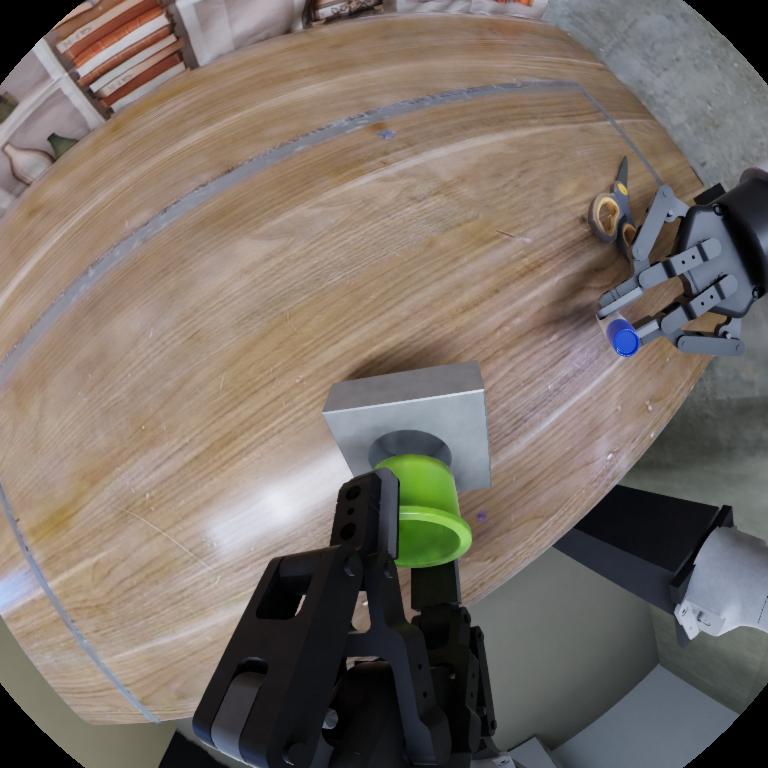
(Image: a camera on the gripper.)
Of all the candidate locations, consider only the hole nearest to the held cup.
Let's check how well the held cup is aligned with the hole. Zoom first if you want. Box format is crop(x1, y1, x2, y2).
crop(330, 400, 510, 580)
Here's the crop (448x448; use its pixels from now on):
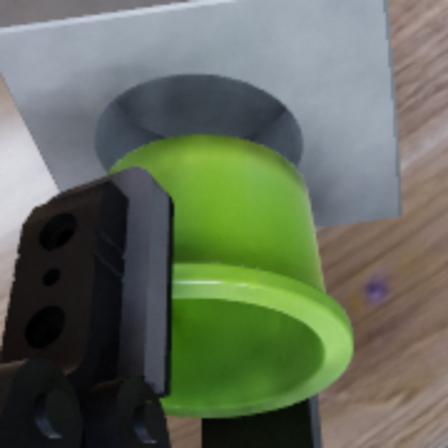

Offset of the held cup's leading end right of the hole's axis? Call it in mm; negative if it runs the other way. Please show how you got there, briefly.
Leading end at (204, 201), hole at (198, 149)
Gap along the axis ≈ 16.1 mm
Pushed straight in, it lands at (207, 140)
Its miss has a component of 9.0 px right
Scale that way ≈ 4.8 px/mm
Offset = 9.0 / 4.8 = 1.9 mm
Answer: 1.9

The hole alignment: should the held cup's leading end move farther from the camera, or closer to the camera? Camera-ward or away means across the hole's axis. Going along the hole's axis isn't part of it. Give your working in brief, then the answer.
Leading end at (204, 201), hole at (198, 149)
Gap along the axis ≈ 16.1 mm
Pushed straight in, it lands at (207, 140)
Its miss has a component of 9.2 px closer to the camera
Scale that way ≈ 3.14 px/mm
Offset = 9.2 / 3.14 = 2.9 mm
Answer: Farther

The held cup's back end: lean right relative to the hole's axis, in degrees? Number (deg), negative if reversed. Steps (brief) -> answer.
Leading end at (204, 201)
30 mm back along its center line: (200, 336)
If it were straight, that would be at (196, 337)
The difference has a component of 3.4 px right
At about 5.85 px/mm, that's 3.4 / 5.85 = 0.6 mm
Its back end leans asin(0.6 / 30) = 1° that way, so its leading end points left
Answer: 1

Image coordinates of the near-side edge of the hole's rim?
(201, 73)
